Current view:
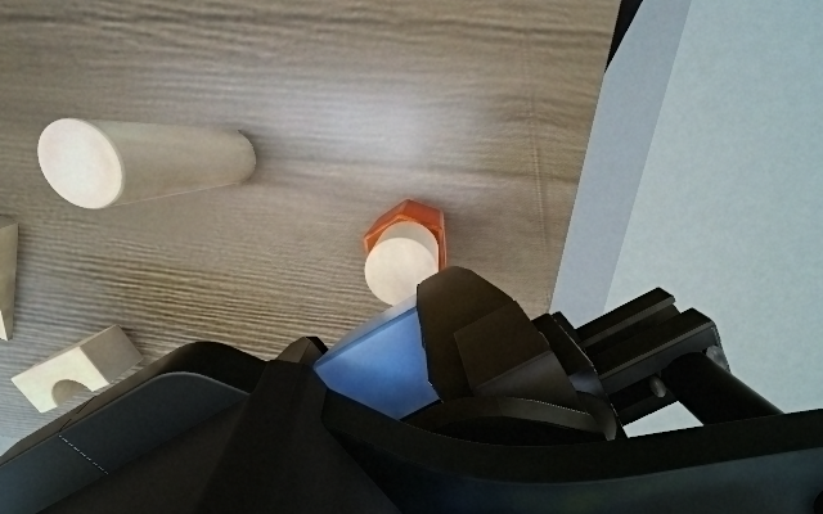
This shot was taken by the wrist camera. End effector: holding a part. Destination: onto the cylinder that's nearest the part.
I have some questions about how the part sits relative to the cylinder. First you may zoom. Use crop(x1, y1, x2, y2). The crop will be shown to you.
crop(280, 230, 560, 510)
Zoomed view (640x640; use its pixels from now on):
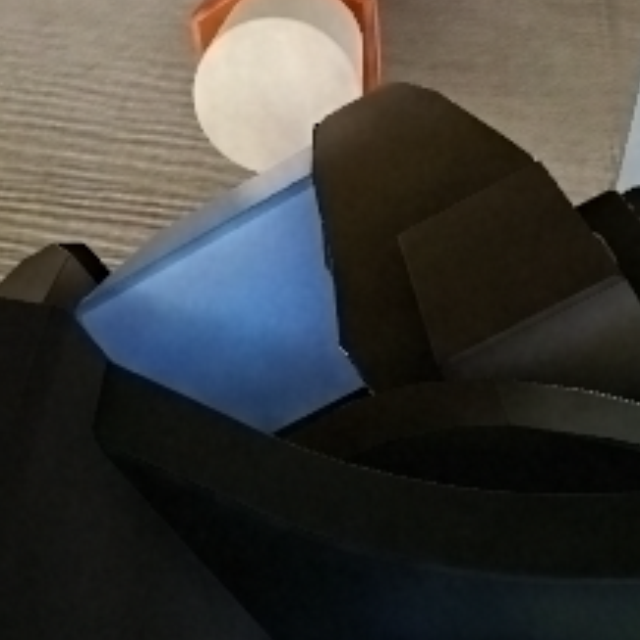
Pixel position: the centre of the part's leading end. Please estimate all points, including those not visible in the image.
(296, 274)
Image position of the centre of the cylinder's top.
(276, 99)
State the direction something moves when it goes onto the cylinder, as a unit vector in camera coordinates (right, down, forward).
[0.08, -0.31, 0.95]
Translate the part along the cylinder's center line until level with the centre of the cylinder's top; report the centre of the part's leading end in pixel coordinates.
(314, 156)
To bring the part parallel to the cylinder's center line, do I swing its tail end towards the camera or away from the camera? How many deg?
14° away
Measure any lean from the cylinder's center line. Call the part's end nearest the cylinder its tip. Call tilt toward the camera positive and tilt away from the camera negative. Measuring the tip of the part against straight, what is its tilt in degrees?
-14°
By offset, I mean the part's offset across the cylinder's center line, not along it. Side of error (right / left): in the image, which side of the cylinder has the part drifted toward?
Right
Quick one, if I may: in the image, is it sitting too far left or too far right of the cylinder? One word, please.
right
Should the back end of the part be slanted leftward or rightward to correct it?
It should be slanted rightward.
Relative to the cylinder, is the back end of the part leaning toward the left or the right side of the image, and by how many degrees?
Toward the left side, 5 degrees
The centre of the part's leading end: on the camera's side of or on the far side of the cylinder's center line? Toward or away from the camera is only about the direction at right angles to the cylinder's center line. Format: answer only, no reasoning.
Far side
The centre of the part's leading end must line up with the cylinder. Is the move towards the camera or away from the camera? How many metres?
0.0088 m towards
